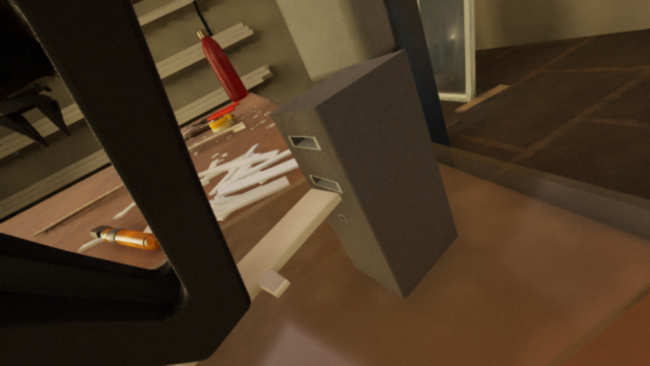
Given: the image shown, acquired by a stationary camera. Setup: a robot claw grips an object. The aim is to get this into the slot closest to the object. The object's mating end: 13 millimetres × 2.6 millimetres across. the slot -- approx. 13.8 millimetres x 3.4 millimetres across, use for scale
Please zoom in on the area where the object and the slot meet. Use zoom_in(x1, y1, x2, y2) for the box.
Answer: zoom_in(210, 140, 410, 340)
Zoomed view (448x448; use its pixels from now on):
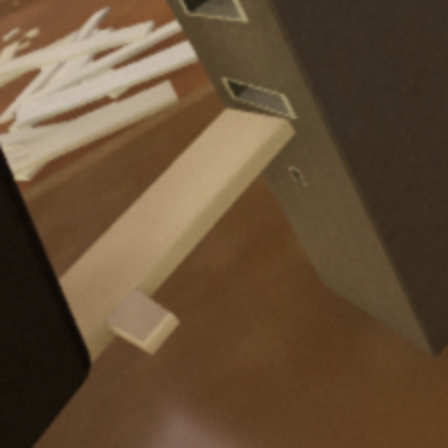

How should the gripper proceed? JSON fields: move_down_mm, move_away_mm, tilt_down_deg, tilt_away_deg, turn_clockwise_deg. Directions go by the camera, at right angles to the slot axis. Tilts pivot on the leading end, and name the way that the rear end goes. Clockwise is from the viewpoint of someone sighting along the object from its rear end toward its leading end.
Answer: {"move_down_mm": -2.6, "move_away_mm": -1.1, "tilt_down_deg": -7, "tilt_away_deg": 3, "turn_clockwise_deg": 0}
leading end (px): (259, 118)
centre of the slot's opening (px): (256, 96)
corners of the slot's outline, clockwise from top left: (225, 79), (280, 95), (291, 116), (235, 98)
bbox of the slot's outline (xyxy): [225, 79, 291, 116]
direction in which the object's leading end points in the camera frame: [0.63, -0.66, 0.41]
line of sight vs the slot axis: 69°
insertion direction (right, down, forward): [0.73, -0.58, 0.37]
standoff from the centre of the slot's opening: 1.2 mm
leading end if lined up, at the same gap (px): (249, 101)
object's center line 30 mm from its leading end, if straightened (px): (76, 270)
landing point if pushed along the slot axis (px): (266, 113)
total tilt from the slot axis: 8°
